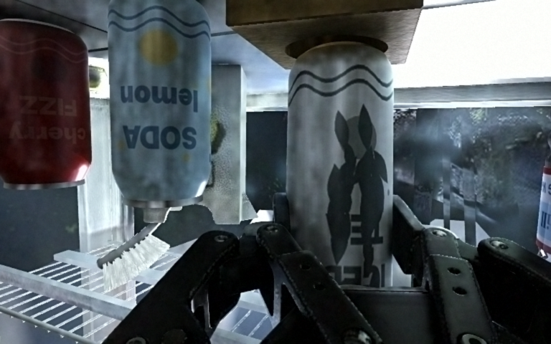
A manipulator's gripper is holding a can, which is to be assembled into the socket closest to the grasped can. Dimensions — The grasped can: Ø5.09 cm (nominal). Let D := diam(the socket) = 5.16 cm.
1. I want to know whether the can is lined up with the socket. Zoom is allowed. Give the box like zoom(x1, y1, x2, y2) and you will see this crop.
zoom(210, 0, 540, 330)
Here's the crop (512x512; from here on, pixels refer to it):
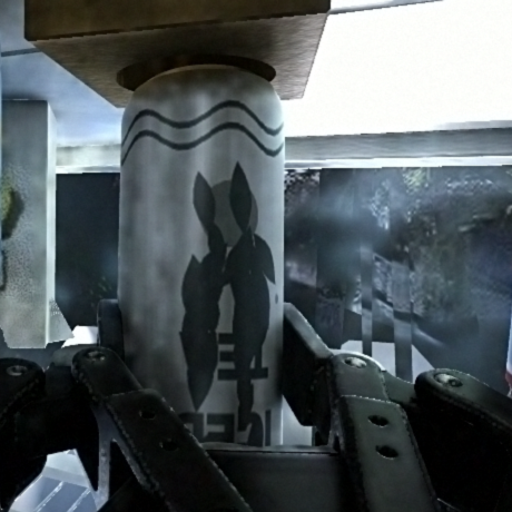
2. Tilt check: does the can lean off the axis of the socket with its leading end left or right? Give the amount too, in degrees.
1° left
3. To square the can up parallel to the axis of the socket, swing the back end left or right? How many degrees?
1° left
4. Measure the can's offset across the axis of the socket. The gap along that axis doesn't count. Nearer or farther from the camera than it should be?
nearer
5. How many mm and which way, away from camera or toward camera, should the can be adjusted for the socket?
4 mm away from the camera.
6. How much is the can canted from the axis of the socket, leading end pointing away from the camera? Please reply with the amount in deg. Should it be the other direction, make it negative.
8
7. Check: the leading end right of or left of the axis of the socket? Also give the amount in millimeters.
3 mm right
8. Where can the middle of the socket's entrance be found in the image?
(193, 79)
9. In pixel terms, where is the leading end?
(201, 89)
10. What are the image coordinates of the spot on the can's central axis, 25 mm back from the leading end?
(199, 166)
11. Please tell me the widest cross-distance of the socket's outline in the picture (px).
161
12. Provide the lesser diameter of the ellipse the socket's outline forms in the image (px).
43
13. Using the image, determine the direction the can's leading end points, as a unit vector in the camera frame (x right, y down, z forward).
[0.02, -1.00, 0.04]
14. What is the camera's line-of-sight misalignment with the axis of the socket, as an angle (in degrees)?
75
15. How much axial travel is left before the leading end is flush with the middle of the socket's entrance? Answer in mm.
4 mm
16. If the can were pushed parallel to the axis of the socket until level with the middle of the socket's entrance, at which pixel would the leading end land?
(201, 75)
